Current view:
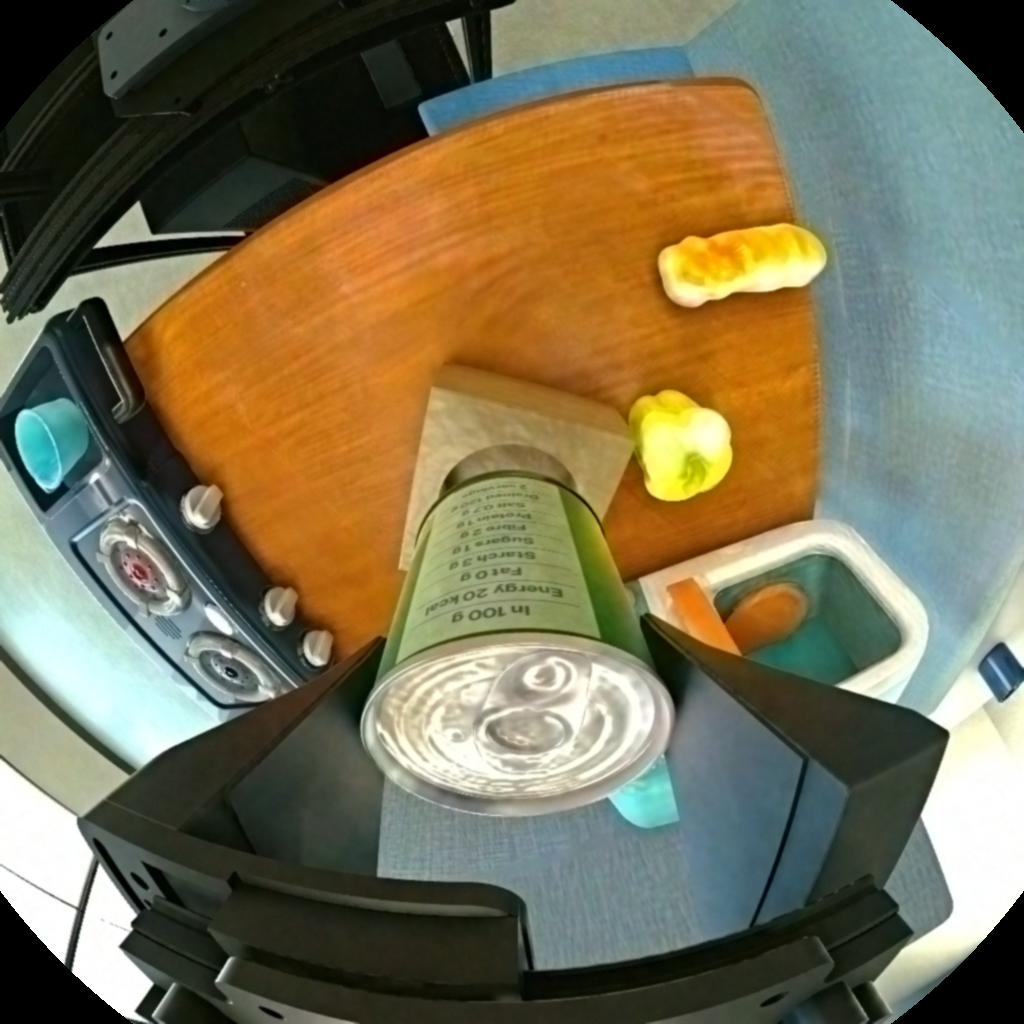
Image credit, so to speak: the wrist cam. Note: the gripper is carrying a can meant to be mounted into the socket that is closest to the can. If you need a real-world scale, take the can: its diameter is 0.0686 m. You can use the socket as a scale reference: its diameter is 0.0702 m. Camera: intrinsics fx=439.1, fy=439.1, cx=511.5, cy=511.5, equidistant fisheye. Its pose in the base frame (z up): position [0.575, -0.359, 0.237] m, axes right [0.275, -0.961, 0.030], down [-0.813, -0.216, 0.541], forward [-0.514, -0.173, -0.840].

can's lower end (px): [510, 559]
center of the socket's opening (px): [509, 509]
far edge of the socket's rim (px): [511, 564]
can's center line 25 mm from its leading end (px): [512, 602]
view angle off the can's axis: 32°
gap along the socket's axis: 60 mm
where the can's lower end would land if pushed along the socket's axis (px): [507, 479]
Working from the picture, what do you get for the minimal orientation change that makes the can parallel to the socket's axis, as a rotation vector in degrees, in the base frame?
[2, -6, 0]
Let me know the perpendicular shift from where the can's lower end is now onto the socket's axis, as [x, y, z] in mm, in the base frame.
[-16.1, -5.4, 0.0]
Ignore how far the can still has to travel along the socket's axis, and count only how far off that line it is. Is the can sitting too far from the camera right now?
No
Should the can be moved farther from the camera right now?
Yes
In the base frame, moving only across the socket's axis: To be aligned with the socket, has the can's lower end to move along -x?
yes
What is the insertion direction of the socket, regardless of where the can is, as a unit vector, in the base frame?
[0.00, 0.00, -1.00]
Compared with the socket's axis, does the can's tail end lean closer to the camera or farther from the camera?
closer
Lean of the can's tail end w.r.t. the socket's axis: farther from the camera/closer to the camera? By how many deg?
7° closer
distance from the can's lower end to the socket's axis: 17 mm
